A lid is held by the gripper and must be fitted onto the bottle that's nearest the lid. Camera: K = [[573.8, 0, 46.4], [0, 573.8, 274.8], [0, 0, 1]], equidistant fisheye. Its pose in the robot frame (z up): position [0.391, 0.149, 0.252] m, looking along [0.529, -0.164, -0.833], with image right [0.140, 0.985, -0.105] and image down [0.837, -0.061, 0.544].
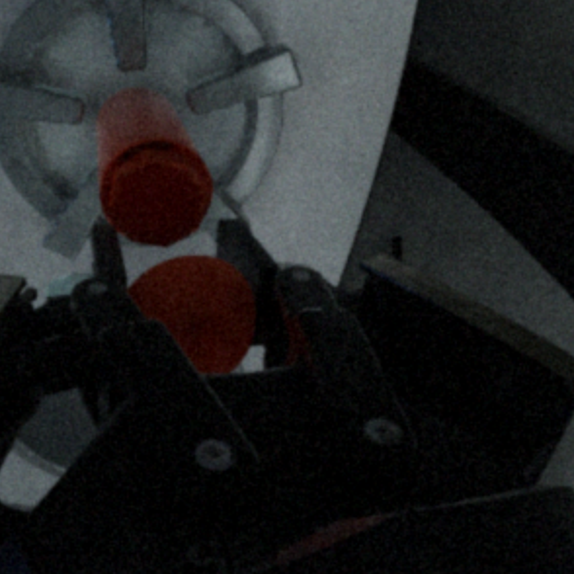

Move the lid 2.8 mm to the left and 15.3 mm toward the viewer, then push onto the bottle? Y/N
No. Swing the lid's rear end 6° to the left, pivoting on its leading end. Then make that move, and guide it straight on.
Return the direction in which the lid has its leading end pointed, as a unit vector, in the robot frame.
[-0.01, -0.10, -0.99]
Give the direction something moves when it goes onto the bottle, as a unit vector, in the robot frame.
[0.00, 0.00, -1.00]
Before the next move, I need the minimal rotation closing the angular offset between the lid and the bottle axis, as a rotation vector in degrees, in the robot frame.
[6, -1, 0]
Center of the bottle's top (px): (158, 204)
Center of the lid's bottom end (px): (185, 314)
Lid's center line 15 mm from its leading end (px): (197, 352)
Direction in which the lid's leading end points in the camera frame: [0.00, -0.55, 0.84]
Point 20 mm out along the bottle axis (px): (163, 238)
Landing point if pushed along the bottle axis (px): (175, 247)
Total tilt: 6°
